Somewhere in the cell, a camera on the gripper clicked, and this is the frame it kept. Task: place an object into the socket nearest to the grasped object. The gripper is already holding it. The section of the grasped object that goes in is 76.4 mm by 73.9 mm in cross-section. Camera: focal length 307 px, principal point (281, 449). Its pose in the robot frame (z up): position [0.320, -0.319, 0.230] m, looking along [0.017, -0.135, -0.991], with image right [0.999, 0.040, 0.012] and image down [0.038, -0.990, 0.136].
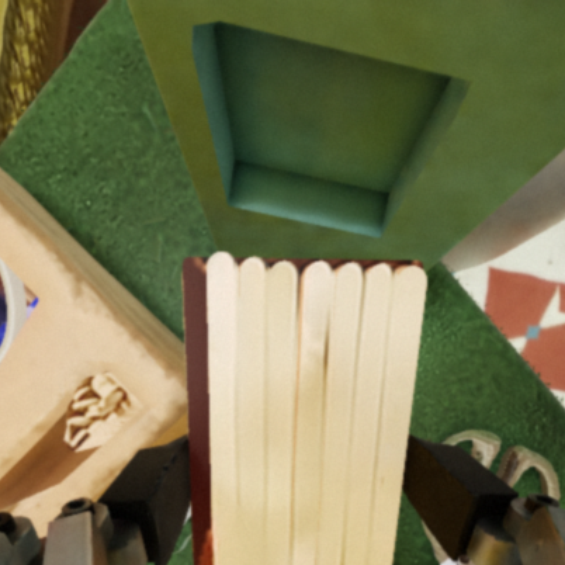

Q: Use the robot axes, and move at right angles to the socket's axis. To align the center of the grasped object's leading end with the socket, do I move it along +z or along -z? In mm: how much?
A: +z, 4 mm
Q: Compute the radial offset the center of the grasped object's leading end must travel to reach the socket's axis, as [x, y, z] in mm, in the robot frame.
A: [-1.1, 0.2, 3.6]
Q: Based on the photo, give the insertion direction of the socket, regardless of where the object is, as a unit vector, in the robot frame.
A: [0.14, 0.99, 0.00]
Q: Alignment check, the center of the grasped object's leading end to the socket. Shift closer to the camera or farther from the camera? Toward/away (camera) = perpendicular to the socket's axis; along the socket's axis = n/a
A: Closer
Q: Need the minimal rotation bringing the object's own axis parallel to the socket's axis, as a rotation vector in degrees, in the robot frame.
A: [-5, 1, -10]
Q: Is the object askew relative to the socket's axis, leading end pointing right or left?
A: Left
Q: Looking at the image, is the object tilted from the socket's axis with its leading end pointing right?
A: No
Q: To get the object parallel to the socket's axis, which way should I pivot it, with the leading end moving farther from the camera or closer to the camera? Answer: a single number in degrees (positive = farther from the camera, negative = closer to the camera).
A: 5
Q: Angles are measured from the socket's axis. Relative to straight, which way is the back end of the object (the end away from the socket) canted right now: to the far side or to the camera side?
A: Far side
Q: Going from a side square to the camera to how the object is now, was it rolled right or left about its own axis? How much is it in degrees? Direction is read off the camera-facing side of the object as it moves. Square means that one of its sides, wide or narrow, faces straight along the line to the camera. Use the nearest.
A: Right, 5°
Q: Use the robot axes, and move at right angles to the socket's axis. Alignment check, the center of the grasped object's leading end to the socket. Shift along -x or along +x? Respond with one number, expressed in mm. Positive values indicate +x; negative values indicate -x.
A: -1
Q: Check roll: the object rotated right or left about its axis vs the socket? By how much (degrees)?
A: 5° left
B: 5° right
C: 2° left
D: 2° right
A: D
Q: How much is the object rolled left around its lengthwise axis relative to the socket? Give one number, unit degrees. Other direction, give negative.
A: -2
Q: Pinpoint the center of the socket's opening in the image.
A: (314, 162)
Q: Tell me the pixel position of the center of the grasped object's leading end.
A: (295, 289)
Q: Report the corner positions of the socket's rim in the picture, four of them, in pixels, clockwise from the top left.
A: (182, 12), (477, 82), (380, 238), (227, 205)
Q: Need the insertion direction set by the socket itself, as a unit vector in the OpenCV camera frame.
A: [0.18, -0.98, -0.13]
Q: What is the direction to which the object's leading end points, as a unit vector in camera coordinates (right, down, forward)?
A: [0.00, -0.97, -0.23]
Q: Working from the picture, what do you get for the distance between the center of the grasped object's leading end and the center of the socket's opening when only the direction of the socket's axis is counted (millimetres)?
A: 44 mm
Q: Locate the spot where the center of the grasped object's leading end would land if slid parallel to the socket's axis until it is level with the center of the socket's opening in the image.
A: (316, 170)
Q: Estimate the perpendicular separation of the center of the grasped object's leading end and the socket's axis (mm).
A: 4 mm
